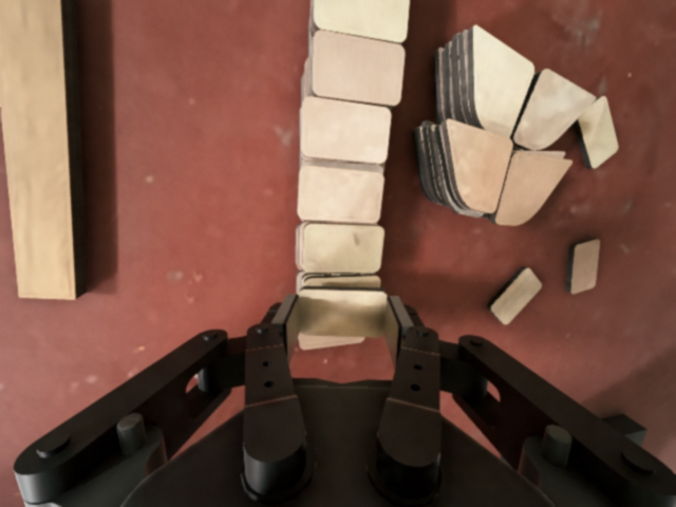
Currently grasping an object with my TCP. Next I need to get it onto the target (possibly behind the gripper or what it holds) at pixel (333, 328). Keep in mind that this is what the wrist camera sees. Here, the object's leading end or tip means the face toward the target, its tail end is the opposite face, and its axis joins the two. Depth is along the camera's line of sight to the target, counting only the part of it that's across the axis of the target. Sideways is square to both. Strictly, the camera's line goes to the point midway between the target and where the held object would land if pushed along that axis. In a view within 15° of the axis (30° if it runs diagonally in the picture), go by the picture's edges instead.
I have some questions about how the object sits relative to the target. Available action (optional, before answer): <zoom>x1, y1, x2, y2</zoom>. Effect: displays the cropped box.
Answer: <zoom>230, 180, 450, 400</zoom>
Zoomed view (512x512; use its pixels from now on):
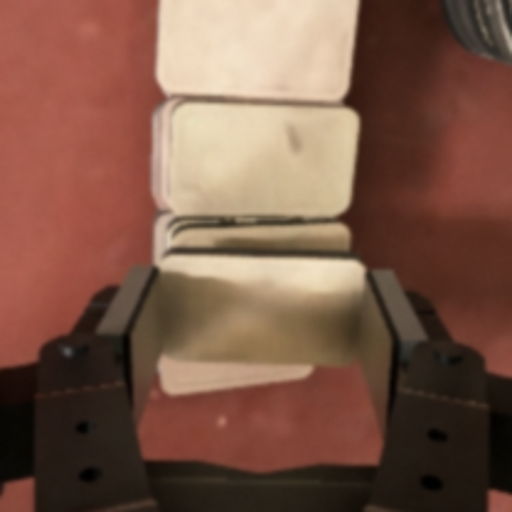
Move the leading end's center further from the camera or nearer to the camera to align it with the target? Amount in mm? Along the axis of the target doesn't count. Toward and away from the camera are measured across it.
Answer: further, 29 mm
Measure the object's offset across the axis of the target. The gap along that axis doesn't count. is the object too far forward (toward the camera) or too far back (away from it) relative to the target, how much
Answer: too far forward, 29 mm
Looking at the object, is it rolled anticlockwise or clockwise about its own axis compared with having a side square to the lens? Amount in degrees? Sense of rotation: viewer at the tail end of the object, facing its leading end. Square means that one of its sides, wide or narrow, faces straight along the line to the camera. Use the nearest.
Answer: clockwise, 1°
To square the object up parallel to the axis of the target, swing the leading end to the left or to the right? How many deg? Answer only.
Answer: left, 16°
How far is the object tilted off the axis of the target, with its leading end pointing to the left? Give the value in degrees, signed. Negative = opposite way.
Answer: -16
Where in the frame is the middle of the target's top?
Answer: (240, 345)
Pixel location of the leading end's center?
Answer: (261, 302)
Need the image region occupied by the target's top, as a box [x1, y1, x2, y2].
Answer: [159, 293, 317, 397]
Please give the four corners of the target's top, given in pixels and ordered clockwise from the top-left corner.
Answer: (159, 309), (317, 293), (313, 378), (161, 397)
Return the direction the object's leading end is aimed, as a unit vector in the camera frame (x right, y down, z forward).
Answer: [0.02, -0.33, 0.95]
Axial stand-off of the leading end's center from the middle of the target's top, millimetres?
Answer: 34 mm
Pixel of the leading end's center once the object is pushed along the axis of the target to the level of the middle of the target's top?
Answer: (230, 250)
